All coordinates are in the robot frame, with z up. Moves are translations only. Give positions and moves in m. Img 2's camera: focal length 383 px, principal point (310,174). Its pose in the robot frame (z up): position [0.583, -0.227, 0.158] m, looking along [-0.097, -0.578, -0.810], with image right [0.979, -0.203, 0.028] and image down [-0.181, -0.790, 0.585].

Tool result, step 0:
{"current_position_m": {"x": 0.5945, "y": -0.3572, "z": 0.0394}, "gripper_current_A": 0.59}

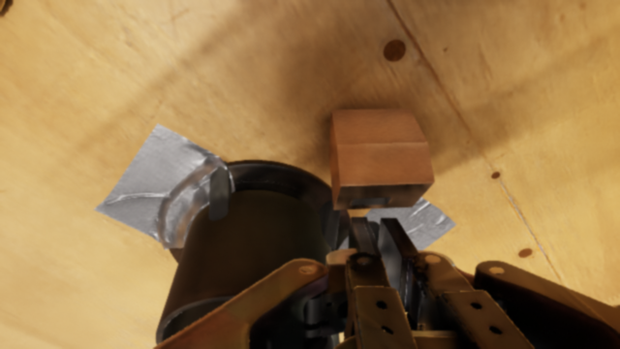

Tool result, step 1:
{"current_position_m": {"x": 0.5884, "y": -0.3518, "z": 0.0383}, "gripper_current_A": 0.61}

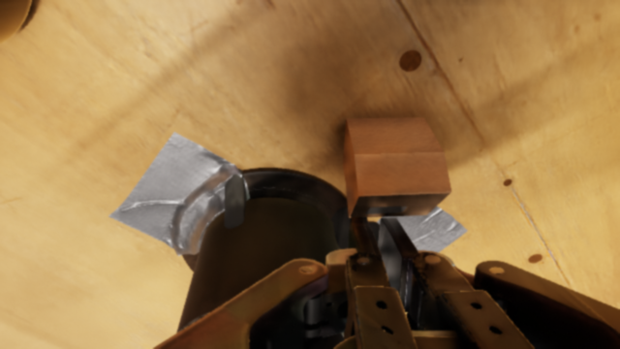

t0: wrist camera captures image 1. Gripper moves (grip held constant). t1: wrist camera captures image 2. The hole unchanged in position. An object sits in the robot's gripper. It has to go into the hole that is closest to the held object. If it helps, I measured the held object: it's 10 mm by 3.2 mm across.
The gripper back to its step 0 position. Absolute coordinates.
{"x": 0.5945, "y": -0.3572, "z": 0.0394}
